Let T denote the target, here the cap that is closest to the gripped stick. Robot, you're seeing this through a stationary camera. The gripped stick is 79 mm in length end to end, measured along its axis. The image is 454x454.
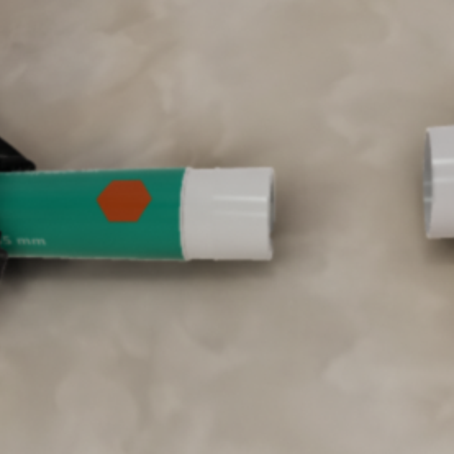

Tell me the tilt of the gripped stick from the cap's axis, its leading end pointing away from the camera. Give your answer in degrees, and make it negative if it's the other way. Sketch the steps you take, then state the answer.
If it were straight, the gripped stick would be seen about 96° from end-on
It's seen about 93° from end-on
Its tail end leans 96 - 93 = 3° closer to the camera, so its leading end points farther from the camera
So: 3
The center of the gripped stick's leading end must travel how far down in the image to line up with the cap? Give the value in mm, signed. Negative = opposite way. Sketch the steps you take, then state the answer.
Leading end at (272, 213), cap at (427, 183)
Gap along the axis ≈ 25.8 mm
Pushed straight in, it lands at (427, 206)
Its miss has a component of 23.4 px down in the image
Scale that way ≈ 5.69 px/mm
Offset = 23.4 / 5.69 = 4.1 mm
So: -4.1
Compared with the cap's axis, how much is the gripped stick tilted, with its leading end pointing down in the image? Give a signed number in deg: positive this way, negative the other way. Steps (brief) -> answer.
Leading end at (272, 213)
50 mm back along its center line: (32, 214)
If it were straight, that would be at (37, 224)
The difference has a component of 10.6 px up in the image
At about 4.48 px/mm, that's 10.6 / 4.48 = 2.4 mm
Its tail end leans asin(2.4 / 50) = 3° that way, so its leading end points down in the image
So: 3
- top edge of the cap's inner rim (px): (427, 130)
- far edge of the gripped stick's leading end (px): (274, 213)
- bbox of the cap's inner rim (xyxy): [423, 130, 432, 235]
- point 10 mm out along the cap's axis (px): (364, 187)
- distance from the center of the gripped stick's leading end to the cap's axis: 4.1 mm
